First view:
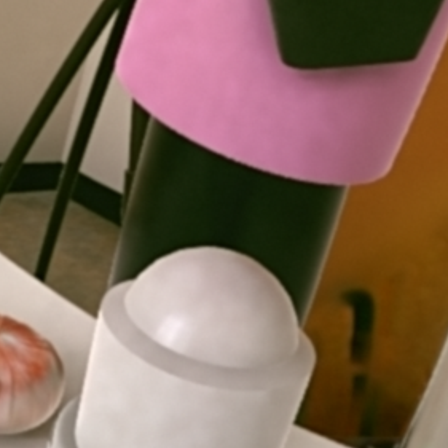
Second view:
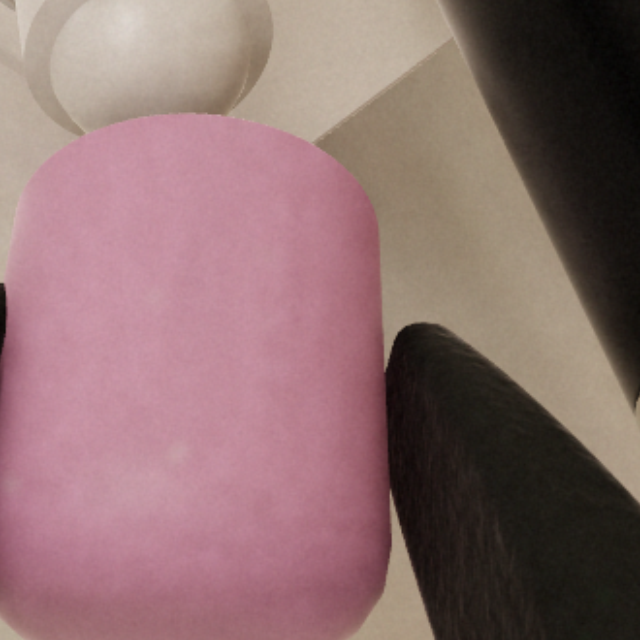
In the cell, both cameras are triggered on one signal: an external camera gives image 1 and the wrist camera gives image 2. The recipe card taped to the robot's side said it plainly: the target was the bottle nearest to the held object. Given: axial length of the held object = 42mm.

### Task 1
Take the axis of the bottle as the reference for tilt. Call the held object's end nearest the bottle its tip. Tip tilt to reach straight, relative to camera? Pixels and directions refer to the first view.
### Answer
12° toward the camera.
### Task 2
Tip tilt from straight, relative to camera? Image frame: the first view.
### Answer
12° away from the camera.
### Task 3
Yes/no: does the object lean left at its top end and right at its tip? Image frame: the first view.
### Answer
no
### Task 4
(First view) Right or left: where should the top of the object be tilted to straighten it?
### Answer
left
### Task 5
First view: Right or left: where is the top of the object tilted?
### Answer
right
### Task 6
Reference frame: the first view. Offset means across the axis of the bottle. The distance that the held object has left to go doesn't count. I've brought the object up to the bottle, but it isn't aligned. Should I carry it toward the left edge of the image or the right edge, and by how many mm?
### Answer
The right edge, 2.2 mm
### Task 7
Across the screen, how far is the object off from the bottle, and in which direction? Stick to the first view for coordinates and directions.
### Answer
2.2 mm to the left
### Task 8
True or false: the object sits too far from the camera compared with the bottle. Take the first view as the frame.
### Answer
False
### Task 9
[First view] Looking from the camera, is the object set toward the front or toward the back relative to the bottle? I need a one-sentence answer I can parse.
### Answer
It is set toward the front.
